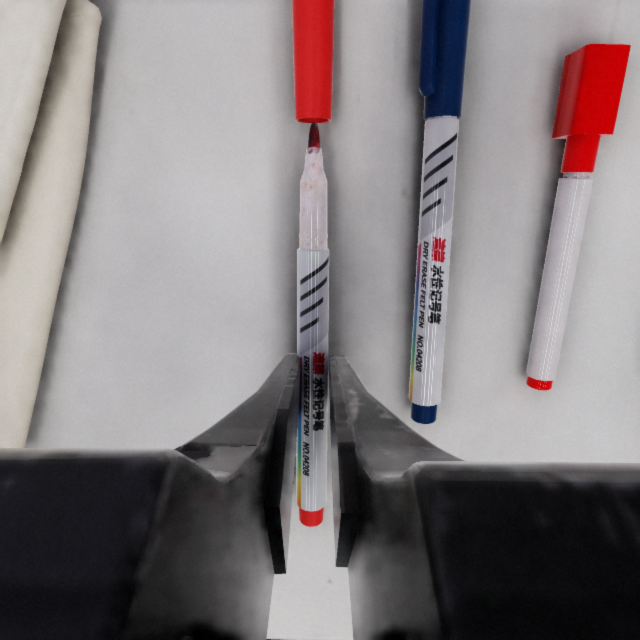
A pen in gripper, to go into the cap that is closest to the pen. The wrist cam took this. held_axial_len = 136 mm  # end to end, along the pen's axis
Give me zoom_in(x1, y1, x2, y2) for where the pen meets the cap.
zoom_in(230, 90, 380, 240)
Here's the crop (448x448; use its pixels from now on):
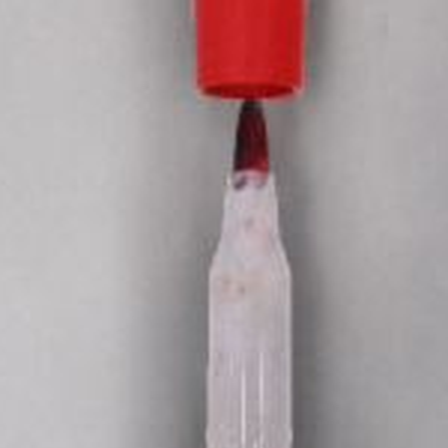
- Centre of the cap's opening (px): x=249, y=91
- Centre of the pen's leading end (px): x=251, y=97
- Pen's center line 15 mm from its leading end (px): x=250, y=260
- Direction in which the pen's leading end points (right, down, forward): [0.01, -0.96, -0.26]
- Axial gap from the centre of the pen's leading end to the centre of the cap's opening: 1.2 mm
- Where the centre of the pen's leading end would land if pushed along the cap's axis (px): x=251, y=84
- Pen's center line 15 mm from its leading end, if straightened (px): x=251, y=260
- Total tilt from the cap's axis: 2°
